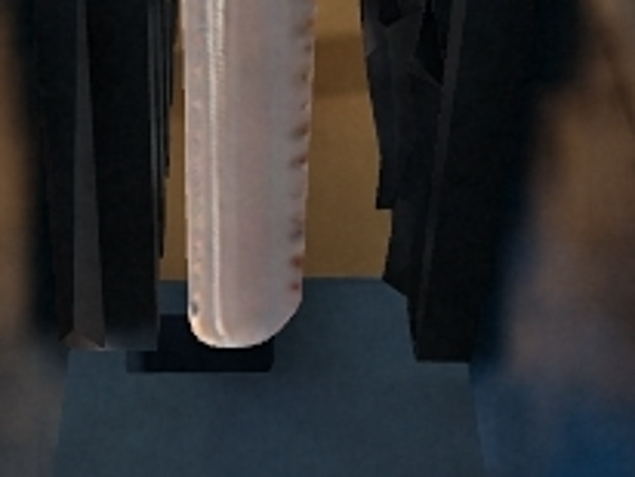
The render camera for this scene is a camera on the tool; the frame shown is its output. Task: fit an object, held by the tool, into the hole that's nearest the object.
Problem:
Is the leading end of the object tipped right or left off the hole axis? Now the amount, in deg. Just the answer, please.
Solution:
left, 7°
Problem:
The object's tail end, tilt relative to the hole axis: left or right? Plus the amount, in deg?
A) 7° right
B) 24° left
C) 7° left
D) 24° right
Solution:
A
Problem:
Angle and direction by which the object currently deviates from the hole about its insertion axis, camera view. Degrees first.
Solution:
14° counterclockwise
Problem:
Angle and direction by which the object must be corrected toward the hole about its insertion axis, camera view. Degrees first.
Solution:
14° clockwise
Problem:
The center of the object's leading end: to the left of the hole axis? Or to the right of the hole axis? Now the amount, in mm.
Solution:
right, 3.6 mm
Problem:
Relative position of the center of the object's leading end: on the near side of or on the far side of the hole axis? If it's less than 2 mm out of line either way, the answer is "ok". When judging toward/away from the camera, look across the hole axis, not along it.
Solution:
ok
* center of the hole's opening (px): (199, 342)
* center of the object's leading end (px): (240, 338)
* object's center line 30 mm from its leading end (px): (244, 95)
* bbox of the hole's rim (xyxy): [123, 312, 274, 373]
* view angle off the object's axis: 33°
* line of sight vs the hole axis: 34°
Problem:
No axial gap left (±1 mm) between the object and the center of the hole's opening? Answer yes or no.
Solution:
yes
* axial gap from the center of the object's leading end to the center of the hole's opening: 0.3 mm
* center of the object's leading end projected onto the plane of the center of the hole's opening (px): (240, 340)
